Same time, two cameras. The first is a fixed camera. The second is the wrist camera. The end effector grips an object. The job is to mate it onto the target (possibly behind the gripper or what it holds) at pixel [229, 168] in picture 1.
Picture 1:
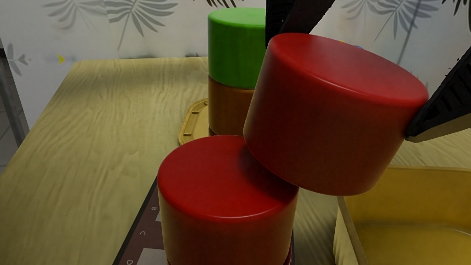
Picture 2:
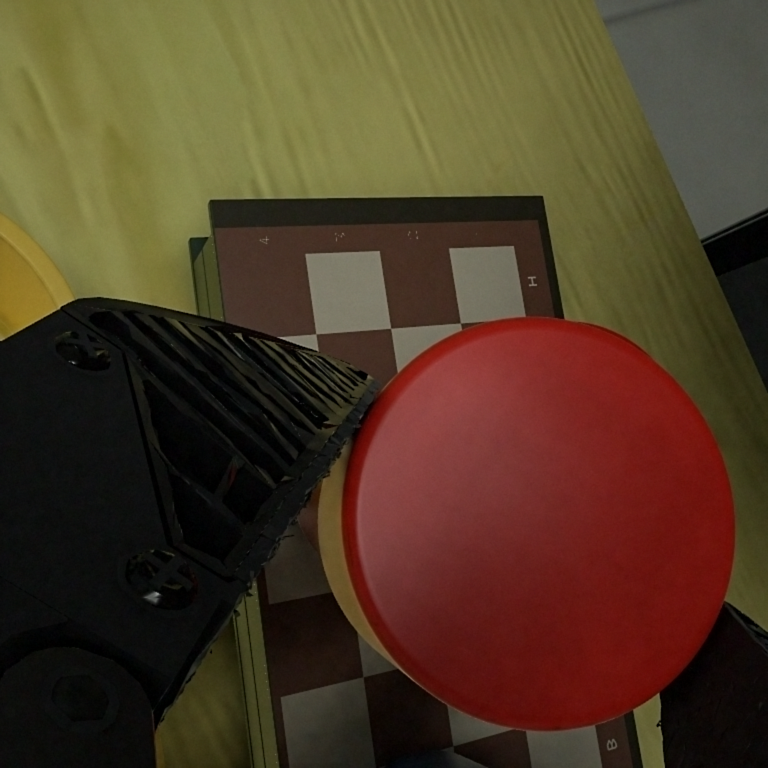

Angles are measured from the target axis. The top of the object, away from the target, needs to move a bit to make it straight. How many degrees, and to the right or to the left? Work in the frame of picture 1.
12° to the left
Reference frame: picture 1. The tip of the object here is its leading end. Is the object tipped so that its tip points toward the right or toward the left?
Its tip points toward the left.
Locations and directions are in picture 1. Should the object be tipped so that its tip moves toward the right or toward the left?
Its tip should move toward the right.
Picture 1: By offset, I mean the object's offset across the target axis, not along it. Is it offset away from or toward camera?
Away
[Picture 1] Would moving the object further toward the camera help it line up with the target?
Yes
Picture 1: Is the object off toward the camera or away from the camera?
away from the camera
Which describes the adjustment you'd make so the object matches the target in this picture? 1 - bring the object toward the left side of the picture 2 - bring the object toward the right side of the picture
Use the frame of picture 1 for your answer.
1
